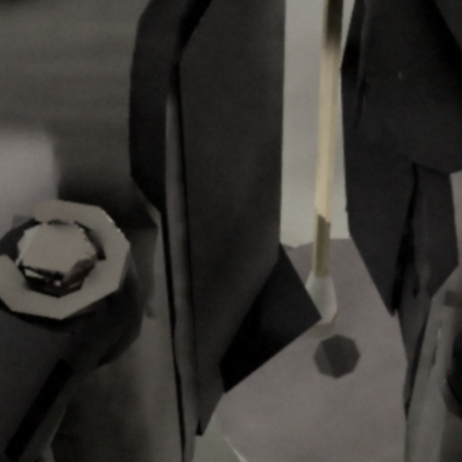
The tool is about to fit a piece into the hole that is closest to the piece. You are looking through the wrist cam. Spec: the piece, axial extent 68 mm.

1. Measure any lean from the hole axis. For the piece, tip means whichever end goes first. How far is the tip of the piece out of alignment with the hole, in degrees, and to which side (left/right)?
14 degrees, left
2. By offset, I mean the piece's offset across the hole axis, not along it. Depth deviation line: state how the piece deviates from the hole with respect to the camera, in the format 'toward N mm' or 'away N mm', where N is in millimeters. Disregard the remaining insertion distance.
toward 2.9 mm
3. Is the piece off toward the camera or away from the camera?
toward the camera
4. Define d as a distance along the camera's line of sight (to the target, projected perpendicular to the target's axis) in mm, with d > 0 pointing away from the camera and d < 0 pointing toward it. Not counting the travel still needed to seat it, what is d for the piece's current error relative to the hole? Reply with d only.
-2.9
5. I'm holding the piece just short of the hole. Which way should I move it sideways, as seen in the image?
Right.
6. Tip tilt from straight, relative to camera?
9° toward the camera.
